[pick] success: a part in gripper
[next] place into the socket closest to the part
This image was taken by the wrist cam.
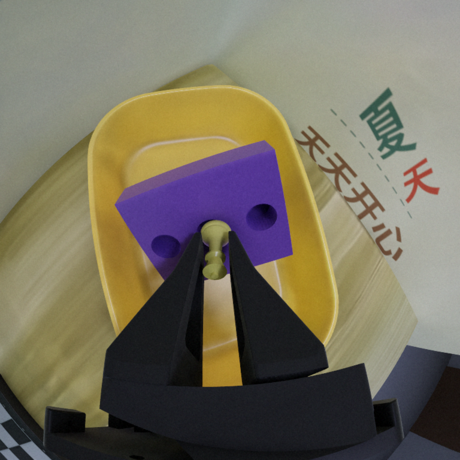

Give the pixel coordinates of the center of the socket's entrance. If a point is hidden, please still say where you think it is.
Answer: (212, 232)
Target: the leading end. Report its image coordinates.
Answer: (216, 232)
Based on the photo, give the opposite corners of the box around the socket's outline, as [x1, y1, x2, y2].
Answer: [196, 219, 227, 245]
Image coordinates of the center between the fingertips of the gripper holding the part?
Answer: (215, 238)
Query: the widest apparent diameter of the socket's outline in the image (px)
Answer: 32 px
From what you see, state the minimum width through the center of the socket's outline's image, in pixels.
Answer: 25 px
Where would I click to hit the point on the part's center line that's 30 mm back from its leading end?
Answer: (216, 270)
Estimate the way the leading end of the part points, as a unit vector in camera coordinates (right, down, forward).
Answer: [-0.05, -0.59, 0.81]
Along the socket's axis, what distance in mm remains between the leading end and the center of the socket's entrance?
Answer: 2 mm
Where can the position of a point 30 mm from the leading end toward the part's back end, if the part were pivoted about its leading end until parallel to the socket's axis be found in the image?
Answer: (220, 269)
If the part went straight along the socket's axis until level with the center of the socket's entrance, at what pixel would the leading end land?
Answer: (215, 230)
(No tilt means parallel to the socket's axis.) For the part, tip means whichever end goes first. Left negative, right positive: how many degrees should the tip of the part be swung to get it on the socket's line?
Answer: -3°
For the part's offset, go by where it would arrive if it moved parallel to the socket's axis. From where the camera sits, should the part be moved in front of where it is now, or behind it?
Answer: behind
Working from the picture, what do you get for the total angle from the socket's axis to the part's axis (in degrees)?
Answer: 3°
